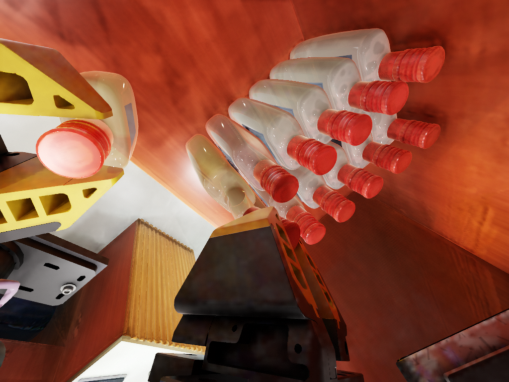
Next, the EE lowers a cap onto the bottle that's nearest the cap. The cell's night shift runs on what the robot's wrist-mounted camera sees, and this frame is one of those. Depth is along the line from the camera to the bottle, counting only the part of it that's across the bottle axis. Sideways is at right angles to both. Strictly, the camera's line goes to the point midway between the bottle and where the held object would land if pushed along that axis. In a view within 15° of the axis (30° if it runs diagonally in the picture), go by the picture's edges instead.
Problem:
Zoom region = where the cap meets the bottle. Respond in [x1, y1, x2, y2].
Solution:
[200, 170, 300, 270]
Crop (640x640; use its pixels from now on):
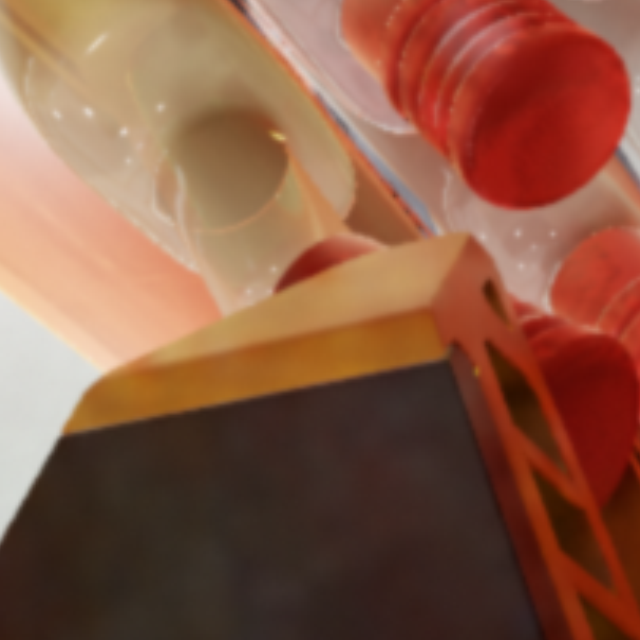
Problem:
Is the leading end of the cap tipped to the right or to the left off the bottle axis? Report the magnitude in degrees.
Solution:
21° left
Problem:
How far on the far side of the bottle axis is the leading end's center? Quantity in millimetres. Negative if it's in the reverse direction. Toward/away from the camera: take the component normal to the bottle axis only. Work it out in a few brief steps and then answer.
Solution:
Leading end at [326, 318], bottle at [304, 300]
Gap along the axis ≈ 4.0 mm
Pushed straight on, it lands at [314, 299]
Its miss has a component of 4.0 px further from the camera
Scale that way ≈ 6.38 px/mm
Offset = 4.0 / 6.38 = 0.6 mm
So: +0.6
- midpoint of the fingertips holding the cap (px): [472, 303]
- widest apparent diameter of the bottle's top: 158 px
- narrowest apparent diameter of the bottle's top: 118 px
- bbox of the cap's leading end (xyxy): [255, 231, 392, 403]
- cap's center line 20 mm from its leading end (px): [451, 383]
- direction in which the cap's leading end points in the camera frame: [-0.66, -0.24, 0.71]
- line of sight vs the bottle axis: 42°
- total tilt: 21°
